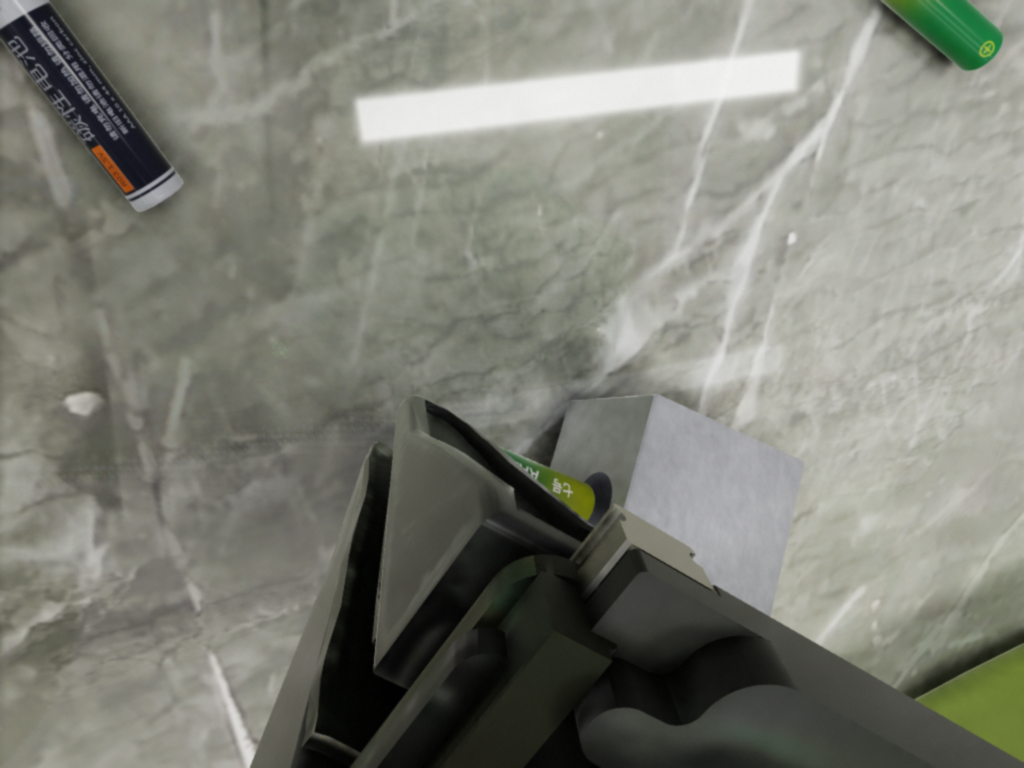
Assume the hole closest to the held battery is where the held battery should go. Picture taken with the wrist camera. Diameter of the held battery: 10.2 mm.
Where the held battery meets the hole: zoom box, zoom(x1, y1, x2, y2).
zoom(540, 430, 670, 560)
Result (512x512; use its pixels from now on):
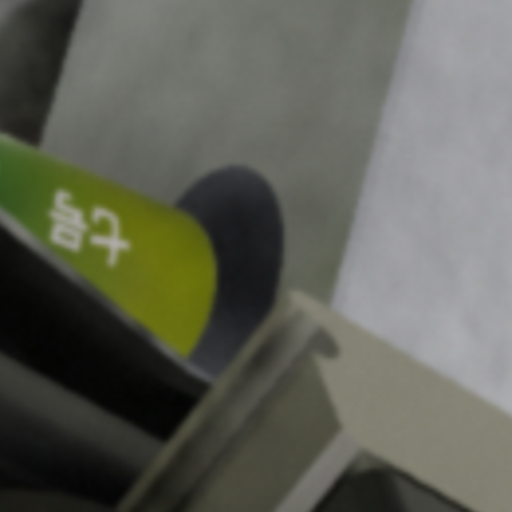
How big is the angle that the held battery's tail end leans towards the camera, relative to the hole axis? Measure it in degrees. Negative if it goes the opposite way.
8
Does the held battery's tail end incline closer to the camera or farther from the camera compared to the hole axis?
closer
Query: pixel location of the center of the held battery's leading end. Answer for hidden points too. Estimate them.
[155, 300]
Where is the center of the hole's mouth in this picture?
[205, 283]
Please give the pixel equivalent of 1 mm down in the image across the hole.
18.2
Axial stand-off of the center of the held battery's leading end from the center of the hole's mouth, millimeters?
2.7 mm
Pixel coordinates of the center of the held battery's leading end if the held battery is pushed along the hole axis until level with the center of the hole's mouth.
[194, 314]
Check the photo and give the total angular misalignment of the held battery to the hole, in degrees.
8
